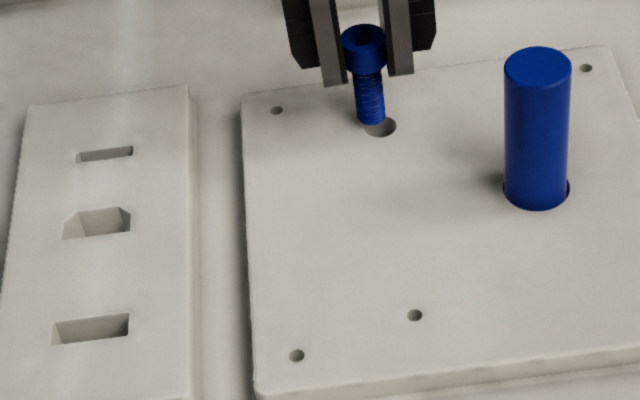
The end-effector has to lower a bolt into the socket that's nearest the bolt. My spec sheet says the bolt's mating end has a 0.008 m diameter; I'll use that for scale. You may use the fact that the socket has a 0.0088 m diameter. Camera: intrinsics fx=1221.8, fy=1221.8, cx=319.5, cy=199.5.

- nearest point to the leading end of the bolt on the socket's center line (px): (379, 122)

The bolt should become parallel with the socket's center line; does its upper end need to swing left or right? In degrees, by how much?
0°
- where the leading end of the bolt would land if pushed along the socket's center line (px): (371, 120)
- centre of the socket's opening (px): (380, 126)
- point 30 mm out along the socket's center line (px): (371, 42)
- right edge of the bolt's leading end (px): (385, 115)
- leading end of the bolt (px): (371, 116)

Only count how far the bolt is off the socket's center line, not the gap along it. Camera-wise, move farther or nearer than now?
Nearer

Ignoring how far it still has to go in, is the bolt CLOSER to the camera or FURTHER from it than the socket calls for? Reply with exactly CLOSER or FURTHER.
FURTHER
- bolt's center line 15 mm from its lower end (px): (366, 75)
